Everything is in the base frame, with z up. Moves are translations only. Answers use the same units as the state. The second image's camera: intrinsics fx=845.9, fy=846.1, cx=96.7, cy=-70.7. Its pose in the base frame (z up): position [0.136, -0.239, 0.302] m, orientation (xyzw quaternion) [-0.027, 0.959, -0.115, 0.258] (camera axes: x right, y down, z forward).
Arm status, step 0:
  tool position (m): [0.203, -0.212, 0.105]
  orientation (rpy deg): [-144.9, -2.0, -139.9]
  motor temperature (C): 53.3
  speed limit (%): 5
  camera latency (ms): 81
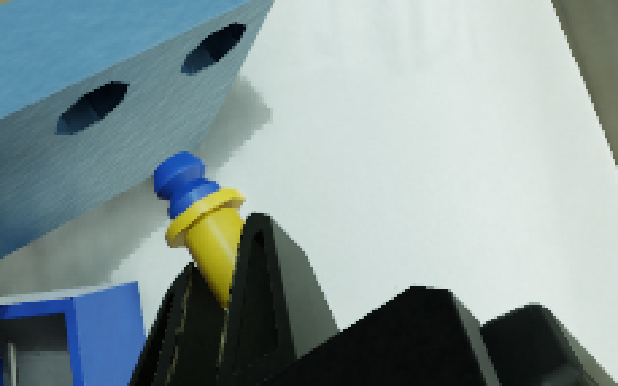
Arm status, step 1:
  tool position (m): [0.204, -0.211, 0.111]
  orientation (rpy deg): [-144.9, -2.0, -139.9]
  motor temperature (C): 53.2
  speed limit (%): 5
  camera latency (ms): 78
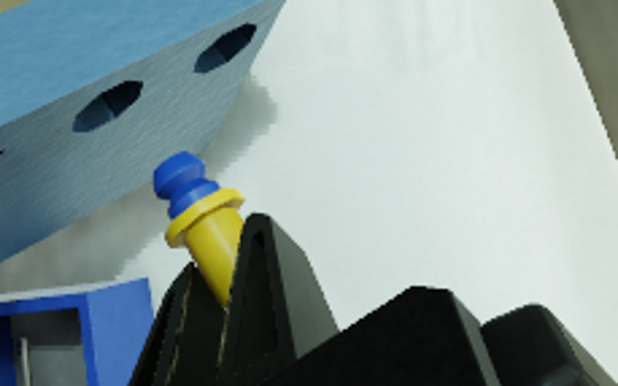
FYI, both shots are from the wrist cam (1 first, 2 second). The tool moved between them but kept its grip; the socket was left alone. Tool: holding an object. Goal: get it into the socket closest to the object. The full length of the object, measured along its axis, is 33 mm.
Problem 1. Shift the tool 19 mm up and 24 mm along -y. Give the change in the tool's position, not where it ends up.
[0.000, -0.024, 0.019]
